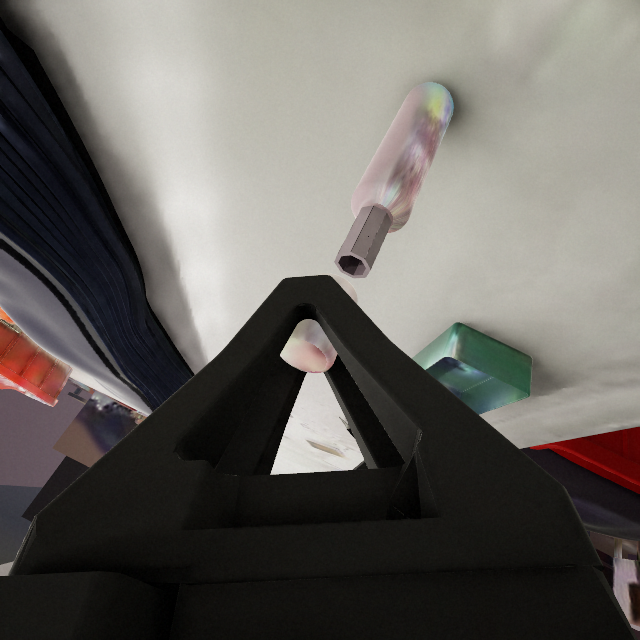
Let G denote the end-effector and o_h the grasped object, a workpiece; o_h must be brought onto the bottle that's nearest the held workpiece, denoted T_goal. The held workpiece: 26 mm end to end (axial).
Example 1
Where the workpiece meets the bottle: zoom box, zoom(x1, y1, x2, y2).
zoom(250, 210, 430, 390)
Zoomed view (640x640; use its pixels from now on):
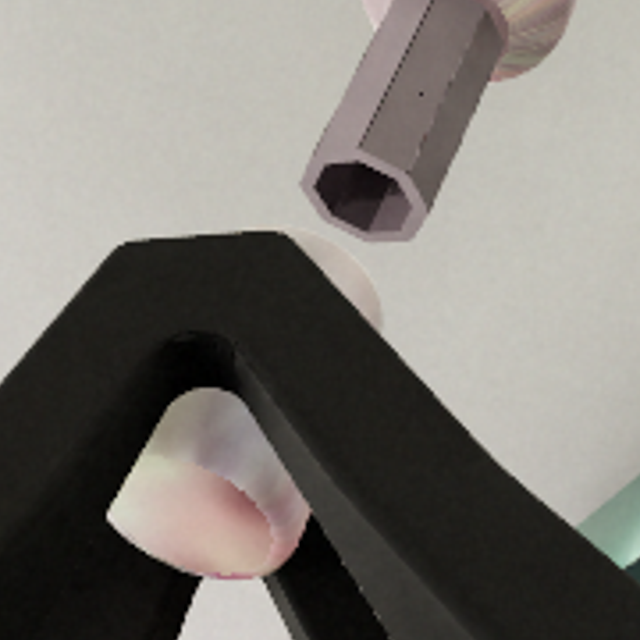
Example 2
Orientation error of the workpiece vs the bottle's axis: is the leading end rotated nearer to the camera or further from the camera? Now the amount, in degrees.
Further, 12°
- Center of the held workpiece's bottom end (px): (295, 294)
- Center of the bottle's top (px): (363, 198)
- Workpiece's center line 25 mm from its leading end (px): (192, 508)
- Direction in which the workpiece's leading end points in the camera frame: [0.33, -0.69, 0.64]
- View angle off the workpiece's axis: 46°
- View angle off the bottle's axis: 52°
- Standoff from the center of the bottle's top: 12.6 mm
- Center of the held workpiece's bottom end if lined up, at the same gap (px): (313, 302)
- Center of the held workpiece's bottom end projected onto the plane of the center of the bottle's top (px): (346, 190)
